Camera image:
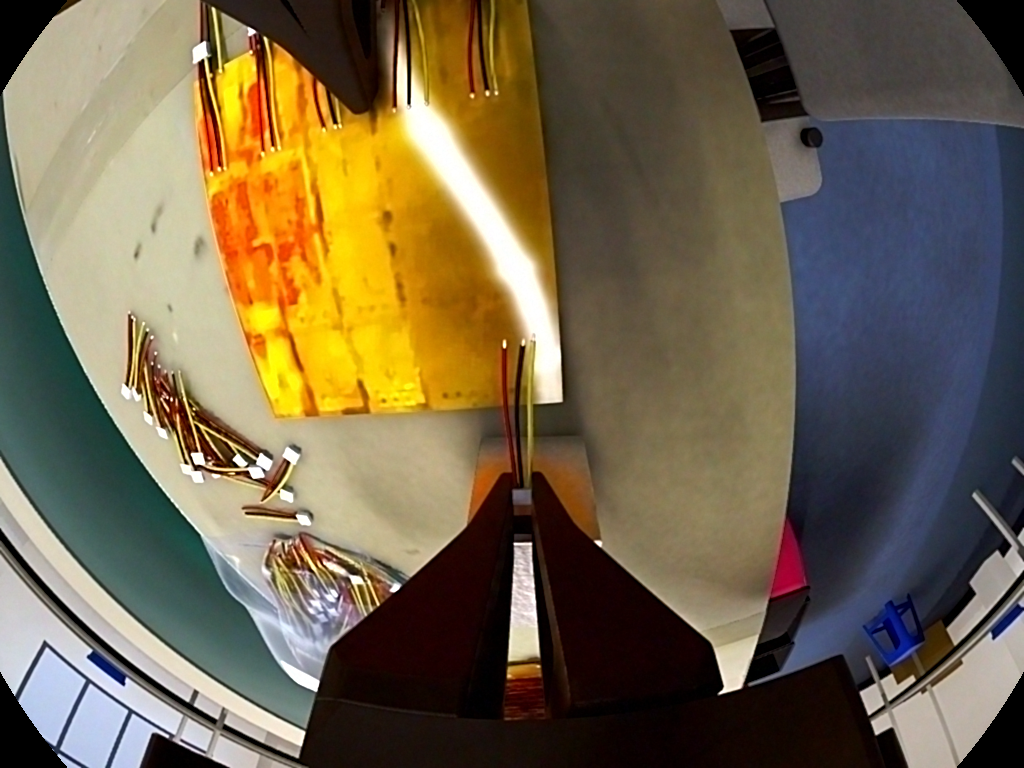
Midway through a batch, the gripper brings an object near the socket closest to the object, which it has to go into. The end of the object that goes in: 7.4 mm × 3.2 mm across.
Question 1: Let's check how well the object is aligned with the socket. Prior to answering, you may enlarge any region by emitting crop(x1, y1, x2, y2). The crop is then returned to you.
crop(430, 430, 570, 570)
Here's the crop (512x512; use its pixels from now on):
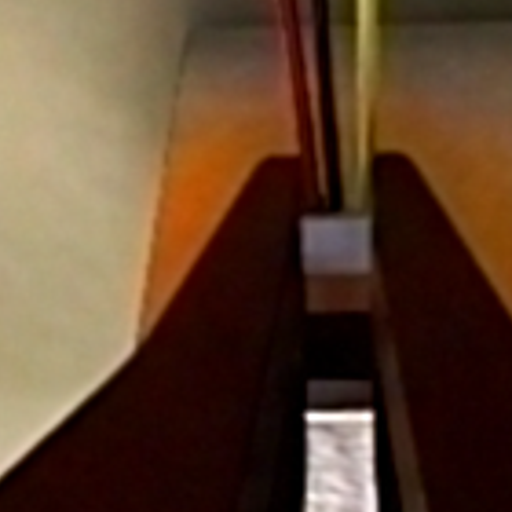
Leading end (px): (338, 263)
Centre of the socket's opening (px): (346, 344)
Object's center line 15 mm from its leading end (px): (333, 121)
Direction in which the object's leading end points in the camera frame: [0.04, 0.87, 0.49]
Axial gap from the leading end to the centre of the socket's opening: 5 mm
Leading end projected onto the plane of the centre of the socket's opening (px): (339, 308)
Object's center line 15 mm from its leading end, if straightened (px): (332, 119)
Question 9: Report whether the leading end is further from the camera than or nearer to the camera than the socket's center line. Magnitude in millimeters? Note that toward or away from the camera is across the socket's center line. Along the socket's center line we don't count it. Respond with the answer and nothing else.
4 mm further
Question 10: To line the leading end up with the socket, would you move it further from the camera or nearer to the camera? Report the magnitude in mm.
4 mm nearer
